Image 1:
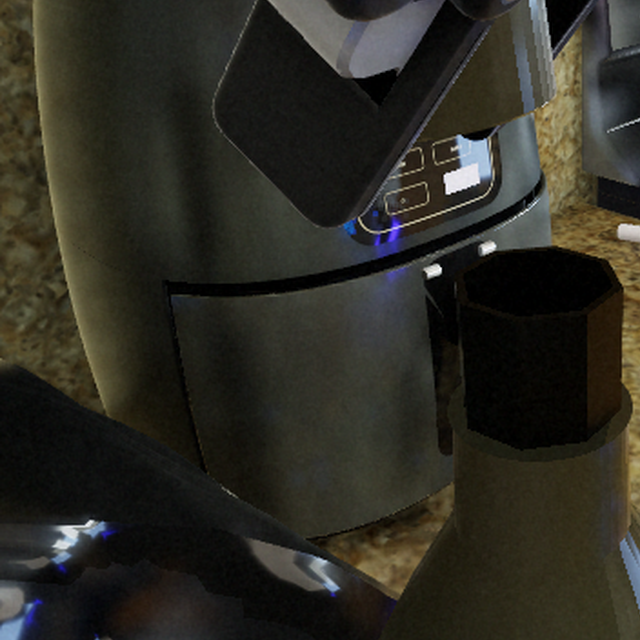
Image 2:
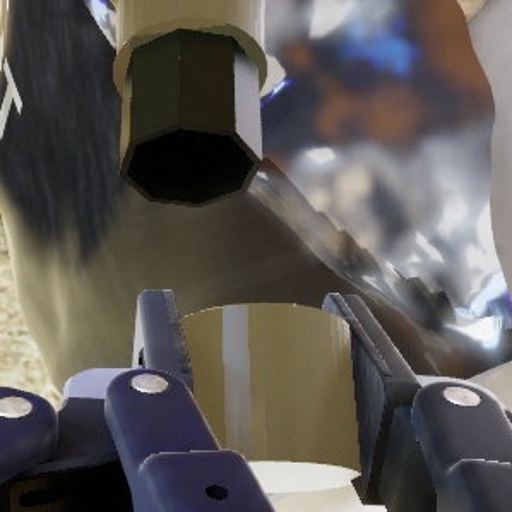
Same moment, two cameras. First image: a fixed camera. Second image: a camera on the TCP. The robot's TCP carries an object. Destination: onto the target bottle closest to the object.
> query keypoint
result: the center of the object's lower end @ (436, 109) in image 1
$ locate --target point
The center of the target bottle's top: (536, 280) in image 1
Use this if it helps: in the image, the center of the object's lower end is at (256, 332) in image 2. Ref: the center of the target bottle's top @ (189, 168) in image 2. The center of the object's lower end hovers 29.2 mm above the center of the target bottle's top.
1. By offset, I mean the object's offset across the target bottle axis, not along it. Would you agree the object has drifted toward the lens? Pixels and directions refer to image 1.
Yes
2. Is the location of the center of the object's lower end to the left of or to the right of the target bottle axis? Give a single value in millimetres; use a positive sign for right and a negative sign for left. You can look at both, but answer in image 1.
-12.9
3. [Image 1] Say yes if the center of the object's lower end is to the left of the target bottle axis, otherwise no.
Yes
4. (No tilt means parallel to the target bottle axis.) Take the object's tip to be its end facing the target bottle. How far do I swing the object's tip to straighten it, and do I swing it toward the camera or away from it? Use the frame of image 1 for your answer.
2°, away from the camera
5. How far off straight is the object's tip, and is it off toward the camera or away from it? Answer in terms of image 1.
2°, toward the camera
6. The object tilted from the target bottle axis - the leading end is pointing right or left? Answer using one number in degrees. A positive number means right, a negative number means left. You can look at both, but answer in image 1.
7
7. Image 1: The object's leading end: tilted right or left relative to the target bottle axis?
Right
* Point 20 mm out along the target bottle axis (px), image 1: (533, 156)
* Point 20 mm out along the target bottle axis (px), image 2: (189, 262)
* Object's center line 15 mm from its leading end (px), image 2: (260, 416)
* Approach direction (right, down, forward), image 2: [0.05, -0.87, 0.48]
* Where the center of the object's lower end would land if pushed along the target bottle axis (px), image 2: (251, 195)
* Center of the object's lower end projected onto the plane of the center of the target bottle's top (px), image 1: (451, 306)
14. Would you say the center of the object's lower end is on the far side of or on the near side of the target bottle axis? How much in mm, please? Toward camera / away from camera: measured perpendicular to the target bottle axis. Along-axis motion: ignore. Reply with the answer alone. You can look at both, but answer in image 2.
Far side, 9.2 mm
